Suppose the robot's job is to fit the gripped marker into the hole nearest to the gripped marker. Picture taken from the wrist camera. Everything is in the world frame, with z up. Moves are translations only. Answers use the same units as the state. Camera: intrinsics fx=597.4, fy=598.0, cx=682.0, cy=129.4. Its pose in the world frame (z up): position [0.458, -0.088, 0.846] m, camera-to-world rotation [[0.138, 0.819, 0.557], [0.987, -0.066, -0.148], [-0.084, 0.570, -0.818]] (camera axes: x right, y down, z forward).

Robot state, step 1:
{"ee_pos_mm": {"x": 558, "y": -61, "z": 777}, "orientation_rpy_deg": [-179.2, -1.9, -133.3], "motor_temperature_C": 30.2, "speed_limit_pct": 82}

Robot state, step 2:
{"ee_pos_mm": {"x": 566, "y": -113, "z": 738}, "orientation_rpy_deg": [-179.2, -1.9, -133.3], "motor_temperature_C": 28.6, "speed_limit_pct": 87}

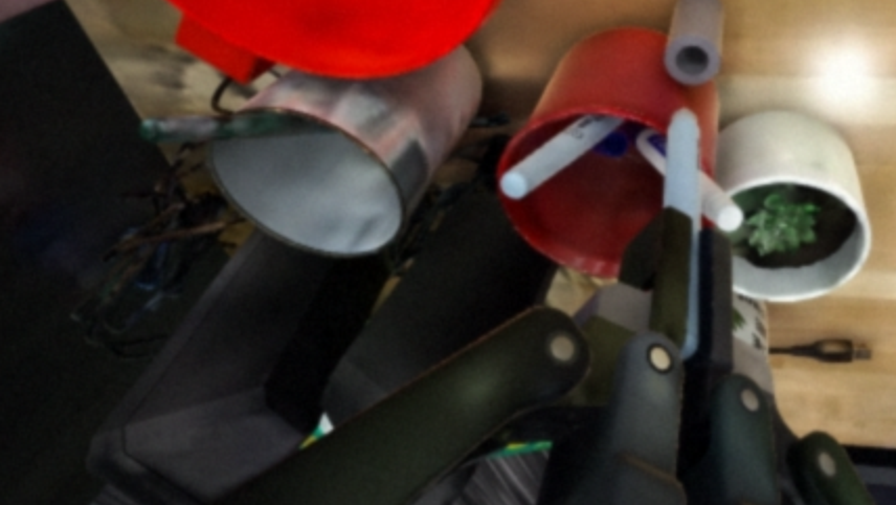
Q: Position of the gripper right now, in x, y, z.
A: {"x": 566, "y": -113, "z": 738}
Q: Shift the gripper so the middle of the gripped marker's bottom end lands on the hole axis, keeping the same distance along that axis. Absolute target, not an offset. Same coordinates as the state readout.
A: {"x": 566, "y": -113, "z": 738}
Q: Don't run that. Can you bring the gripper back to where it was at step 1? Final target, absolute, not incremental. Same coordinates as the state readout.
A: {"x": 558, "y": -61, "z": 777}
